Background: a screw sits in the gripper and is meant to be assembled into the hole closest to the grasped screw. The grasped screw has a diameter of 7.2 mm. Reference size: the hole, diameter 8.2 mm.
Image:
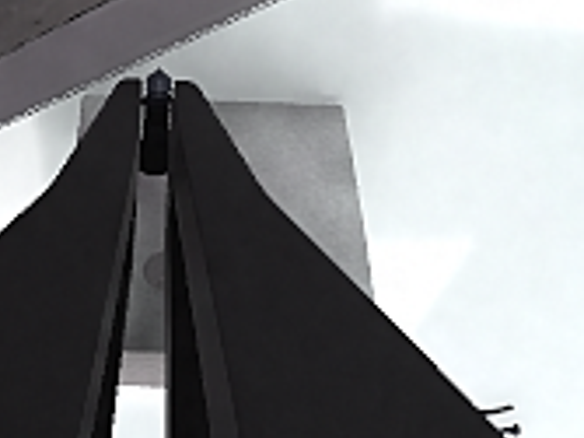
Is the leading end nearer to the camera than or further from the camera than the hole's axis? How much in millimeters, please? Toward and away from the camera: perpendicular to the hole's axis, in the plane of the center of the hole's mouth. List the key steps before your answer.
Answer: Leading end at (153, 156), hole at (165, 271)
Gap along the axis ≈ 29.1 mm
Pushed straight in, it lands at (146, 256)
Its miss has a component of 13.2 px further from the camera
Scale that way ≈ 4.83 px/mm
Offset = 13.2 / 4.83 = 2.7 mm
Final answer: further, 2.7 mm

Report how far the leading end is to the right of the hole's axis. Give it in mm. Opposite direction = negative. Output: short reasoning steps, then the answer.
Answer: Leading end at (153, 156), hole at (165, 271)
Gap along the axis ≈ 29.1 mm
Pushed straight in, it lands at (146, 256)
Its miss has a component of 19.7 px to the left
Scale that way ≈ 5.6 px/mm
Offset = 19.7 / 5.6 = 3.5 mm
Final answer: -3.5

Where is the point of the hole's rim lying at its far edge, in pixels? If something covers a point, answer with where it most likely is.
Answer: (167, 251)

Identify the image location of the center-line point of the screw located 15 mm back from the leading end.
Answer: (158, 88)

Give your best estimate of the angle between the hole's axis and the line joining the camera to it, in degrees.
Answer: 29°

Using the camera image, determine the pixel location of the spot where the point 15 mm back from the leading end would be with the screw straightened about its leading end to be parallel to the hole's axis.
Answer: (157, 86)

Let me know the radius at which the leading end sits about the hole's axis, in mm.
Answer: 4.5 mm
